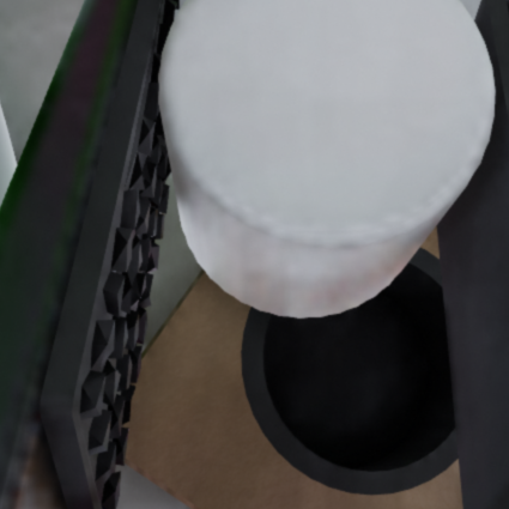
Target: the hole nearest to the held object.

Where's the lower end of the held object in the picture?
[301, 198]
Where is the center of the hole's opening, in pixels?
[370, 357]
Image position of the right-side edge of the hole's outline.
[473, 360]
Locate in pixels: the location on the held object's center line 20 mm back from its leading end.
[316, 138]
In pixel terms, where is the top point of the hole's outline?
[368, 252]
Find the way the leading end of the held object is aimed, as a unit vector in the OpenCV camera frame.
[-0.08, 0.28, 0.96]
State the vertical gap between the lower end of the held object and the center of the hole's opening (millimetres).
22
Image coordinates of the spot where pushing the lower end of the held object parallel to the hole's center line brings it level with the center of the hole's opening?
[274, 241]
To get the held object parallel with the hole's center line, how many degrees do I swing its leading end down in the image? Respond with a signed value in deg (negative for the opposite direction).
-0.4
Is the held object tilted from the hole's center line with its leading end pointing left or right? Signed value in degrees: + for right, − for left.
+6.9
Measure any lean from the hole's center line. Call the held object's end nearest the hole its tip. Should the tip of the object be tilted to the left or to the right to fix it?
The tip should be tilted to the left.
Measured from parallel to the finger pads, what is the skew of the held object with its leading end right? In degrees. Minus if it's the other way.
+1.1
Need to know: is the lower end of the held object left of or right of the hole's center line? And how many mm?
15 mm left
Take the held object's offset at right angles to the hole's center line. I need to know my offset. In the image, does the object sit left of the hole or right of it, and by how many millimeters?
Left of it, 15 mm
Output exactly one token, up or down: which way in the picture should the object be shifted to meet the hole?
down
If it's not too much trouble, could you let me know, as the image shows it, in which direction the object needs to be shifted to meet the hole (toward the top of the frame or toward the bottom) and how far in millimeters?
Toward the bottom of the frame, 17 mm
